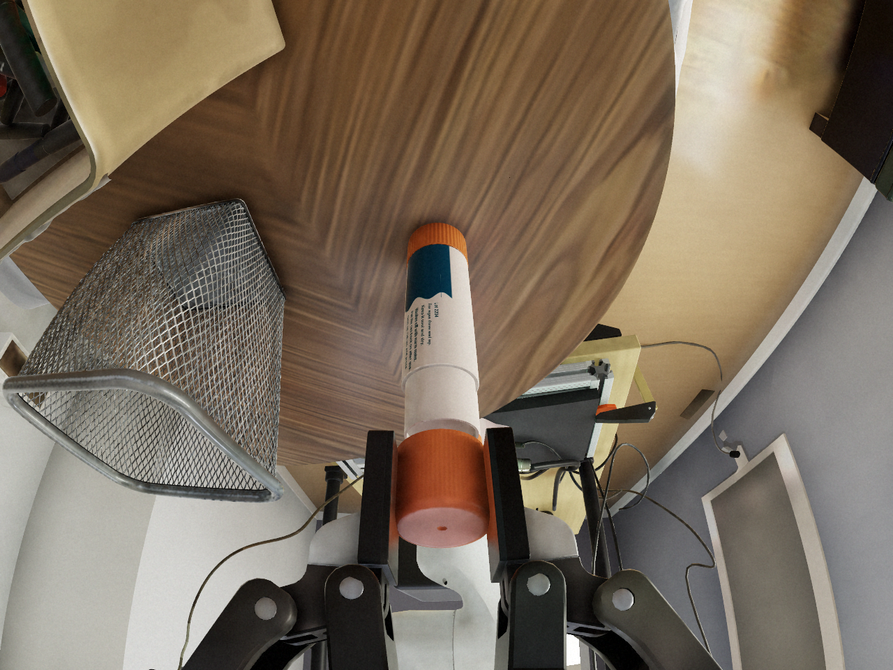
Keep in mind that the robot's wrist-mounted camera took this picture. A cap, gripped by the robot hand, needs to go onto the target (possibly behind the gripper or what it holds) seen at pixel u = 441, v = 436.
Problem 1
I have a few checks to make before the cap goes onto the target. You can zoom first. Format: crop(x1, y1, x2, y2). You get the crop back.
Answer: crop(350, 370, 550, 570)
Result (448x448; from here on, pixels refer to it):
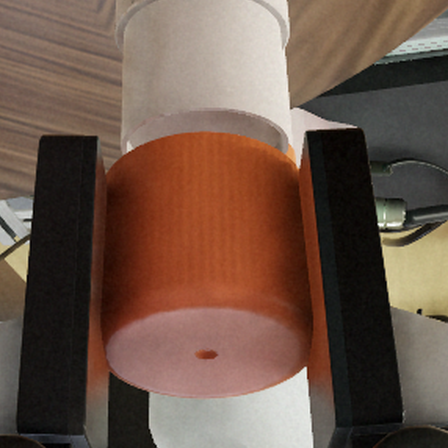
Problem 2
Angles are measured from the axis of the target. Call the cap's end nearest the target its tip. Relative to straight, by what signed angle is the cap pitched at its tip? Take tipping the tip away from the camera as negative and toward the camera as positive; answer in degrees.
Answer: -14°
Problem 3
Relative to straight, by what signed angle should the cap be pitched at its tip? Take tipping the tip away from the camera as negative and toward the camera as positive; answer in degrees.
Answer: +14°
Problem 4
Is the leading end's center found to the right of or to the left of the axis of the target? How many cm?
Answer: 0.0 cm
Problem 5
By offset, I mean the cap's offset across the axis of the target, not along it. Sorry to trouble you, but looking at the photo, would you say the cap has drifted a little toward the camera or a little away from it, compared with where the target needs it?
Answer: toward
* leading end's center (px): (203, 197)
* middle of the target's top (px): (205, 149)
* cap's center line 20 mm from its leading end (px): (206, 324)
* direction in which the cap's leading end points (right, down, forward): [-0.02, -0.58, 0.81]
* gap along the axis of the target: 0.9 cm
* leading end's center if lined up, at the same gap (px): (206, 206)
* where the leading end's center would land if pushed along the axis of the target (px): (202, 138)
